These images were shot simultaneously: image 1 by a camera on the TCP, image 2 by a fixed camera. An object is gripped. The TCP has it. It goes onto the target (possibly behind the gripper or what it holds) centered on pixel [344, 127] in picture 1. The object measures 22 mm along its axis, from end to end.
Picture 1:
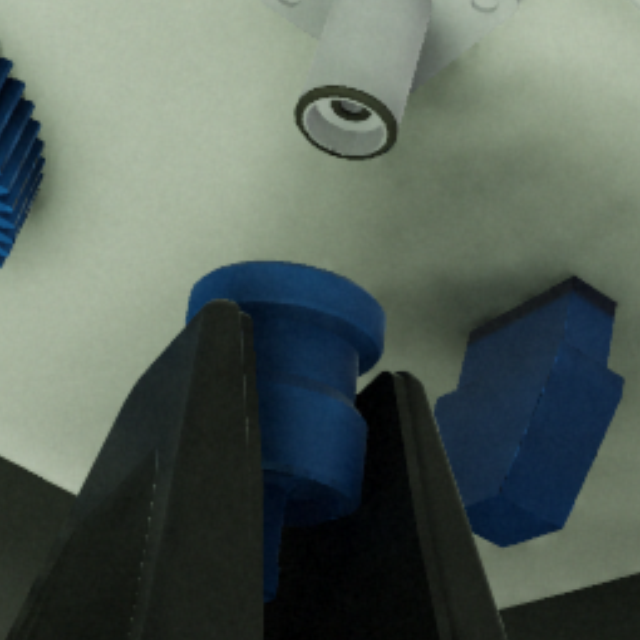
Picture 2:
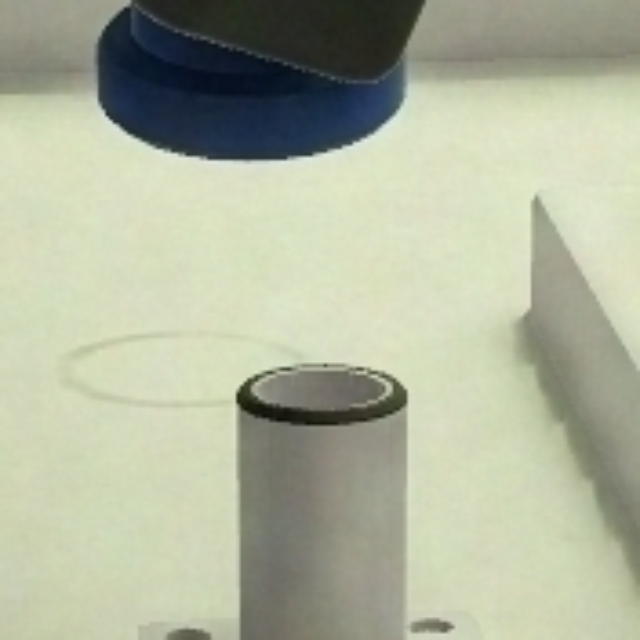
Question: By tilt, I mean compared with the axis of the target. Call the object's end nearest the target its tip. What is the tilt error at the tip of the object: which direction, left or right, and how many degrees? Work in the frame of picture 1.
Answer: Left, 9°
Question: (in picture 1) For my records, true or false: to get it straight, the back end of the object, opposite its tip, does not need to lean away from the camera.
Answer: True
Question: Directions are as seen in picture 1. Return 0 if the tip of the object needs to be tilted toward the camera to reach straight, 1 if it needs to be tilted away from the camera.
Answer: 1
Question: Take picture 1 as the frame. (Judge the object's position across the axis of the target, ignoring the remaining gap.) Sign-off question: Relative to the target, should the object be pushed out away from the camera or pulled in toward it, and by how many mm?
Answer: In toward the camera, 4 mm
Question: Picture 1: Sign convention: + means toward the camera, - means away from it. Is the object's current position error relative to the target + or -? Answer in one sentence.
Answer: The error is -.
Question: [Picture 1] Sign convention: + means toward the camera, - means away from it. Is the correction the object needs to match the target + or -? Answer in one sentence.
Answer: The correction is +.
